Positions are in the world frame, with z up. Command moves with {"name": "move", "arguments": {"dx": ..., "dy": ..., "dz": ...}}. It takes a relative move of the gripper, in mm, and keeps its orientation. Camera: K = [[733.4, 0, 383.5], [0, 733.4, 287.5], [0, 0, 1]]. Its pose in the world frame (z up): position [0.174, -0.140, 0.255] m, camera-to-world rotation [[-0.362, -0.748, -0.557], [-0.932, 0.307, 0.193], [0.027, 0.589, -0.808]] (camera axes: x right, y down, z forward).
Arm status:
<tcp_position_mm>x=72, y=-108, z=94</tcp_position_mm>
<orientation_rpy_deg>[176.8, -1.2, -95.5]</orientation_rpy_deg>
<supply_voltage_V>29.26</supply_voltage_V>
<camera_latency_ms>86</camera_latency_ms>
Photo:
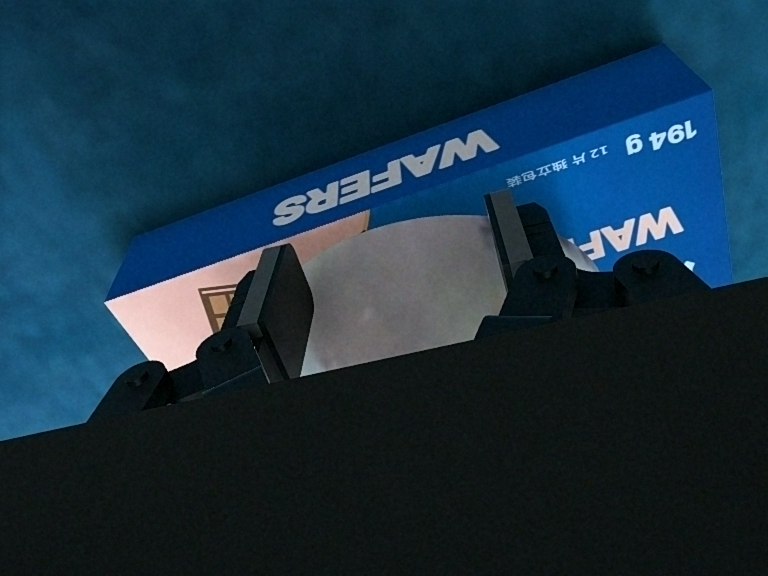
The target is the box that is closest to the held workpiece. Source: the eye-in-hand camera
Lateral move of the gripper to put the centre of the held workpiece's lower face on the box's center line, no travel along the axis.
{"name": "move", "arguments": {"dx": -5, "dy": 1, "dz": 0}}
